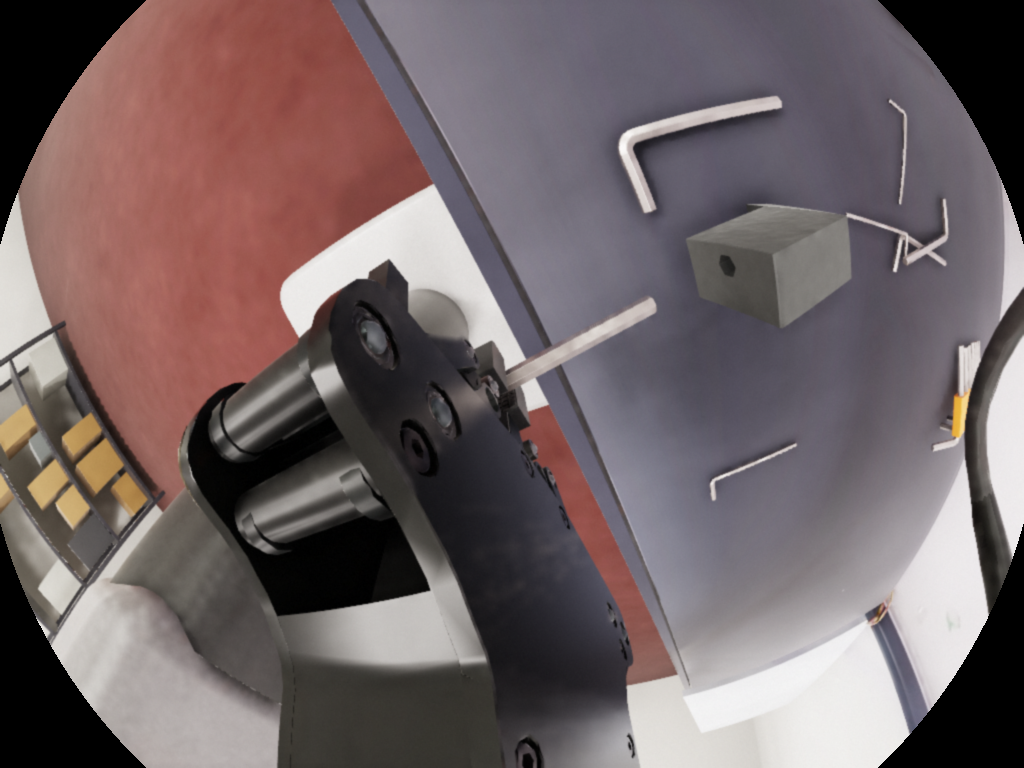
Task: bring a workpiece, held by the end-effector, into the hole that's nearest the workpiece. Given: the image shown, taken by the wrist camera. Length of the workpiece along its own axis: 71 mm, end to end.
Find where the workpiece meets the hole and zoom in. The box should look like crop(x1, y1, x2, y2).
crop(520, 160, 760, 400)
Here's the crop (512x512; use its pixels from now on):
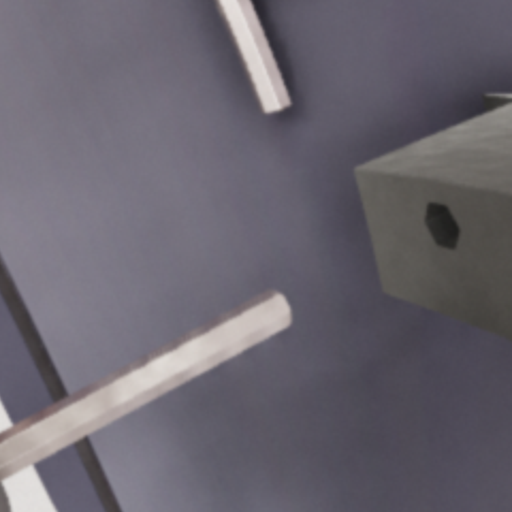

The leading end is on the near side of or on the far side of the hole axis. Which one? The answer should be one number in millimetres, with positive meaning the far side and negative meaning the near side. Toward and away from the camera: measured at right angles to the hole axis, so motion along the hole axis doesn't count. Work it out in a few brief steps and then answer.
Leading end at x=282, y=305, hole at x=441, y=225
Gap along the axis ≈ 26.7 mm
Pushed straight in, it lands at x=426, y=233
Its miss has a component of 17.0 px to the far side
Scale that way ≈ 4.18 px/mm
Offset = 17.0 / 4.18 = 4.1 mm
Final answer: 4.1

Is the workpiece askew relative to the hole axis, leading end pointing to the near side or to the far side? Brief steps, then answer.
If it were straight, the workpiece would be seen about 64° from end-on
It's seen about 69° from end-on
Its back end leans 69 - 64 = 5° to the far side, so its leading end points to the near side
Final answer: Near side

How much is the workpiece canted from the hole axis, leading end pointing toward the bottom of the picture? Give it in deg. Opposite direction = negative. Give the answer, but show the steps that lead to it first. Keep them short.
Leading end at x=282, y=305
30 mm back along its center line: x=79, y=414
If it were straight, that would be at x=79, y=408
The difference has a component of 5.5 px toward the bottom of the picture
At about 8.22 px/mm, that's 5.5 / 8.22 = 0.7 mm
Its back end leans asin(0.7 / 30) = 1° that way, so its leading end points toward the top of the picture
Final answer: -1

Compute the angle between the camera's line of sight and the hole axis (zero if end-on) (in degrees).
51
